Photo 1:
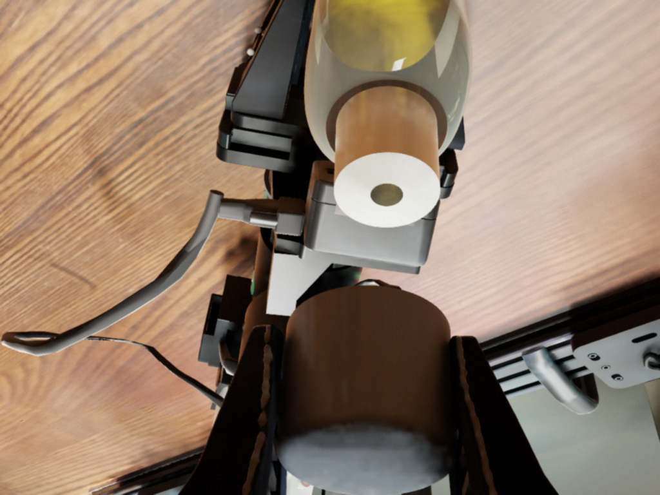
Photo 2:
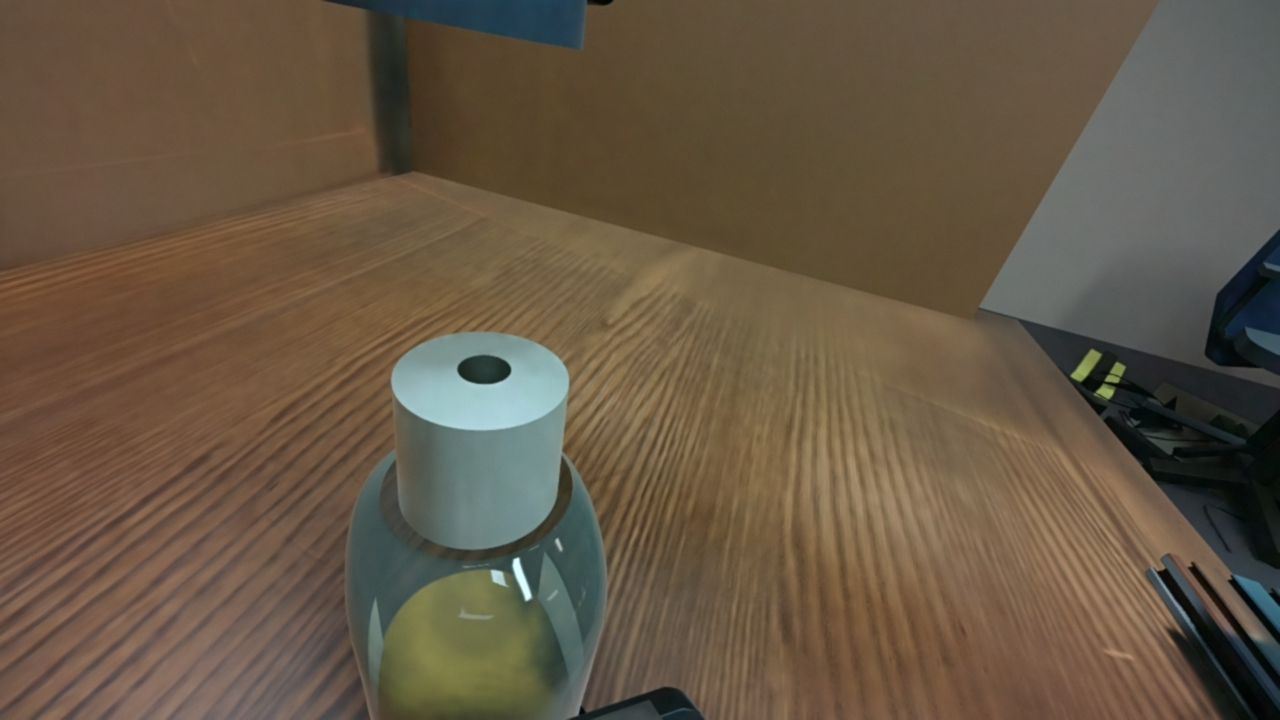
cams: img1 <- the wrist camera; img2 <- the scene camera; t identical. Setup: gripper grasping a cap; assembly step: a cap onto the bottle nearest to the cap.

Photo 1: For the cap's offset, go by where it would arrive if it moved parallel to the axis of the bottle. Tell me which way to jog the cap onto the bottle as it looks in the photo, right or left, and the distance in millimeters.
Right, 4 millimeters
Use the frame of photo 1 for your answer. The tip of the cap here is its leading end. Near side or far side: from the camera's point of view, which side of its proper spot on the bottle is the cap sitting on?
Near side
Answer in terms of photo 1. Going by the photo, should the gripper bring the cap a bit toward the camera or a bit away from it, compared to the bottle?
A bit away from the camera, 6 mm.
